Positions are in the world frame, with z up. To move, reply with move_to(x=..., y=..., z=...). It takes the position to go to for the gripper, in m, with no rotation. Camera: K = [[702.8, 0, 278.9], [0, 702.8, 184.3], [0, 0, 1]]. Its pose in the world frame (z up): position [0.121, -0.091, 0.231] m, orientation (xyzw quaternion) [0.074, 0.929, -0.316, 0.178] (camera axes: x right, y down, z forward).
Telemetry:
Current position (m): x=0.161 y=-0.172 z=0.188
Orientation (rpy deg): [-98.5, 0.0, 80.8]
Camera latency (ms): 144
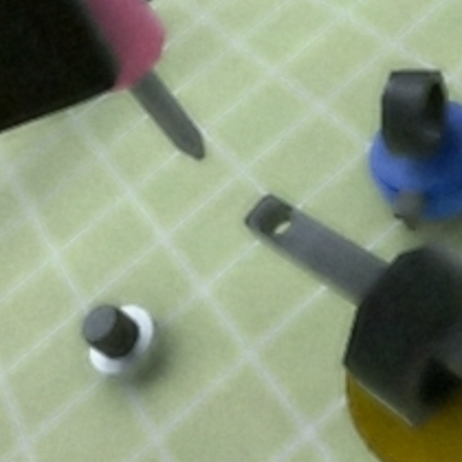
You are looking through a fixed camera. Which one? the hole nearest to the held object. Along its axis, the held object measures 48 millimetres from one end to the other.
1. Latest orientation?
[-98.5, 0.0, 80.8]

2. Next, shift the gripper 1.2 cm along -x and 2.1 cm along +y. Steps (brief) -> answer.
Now at x=0.161 y=-0.172 z=0.188
Move by x=-0.012 y=0.021 z=0.000
x: 0.161 - 0.012 = 0.149
y: -0.172 + 0.021 = -0.151
z: 0.188 + 0.000 = 0.188
Answer: move_to(x=0.149, y=-0.151, z=0.188)
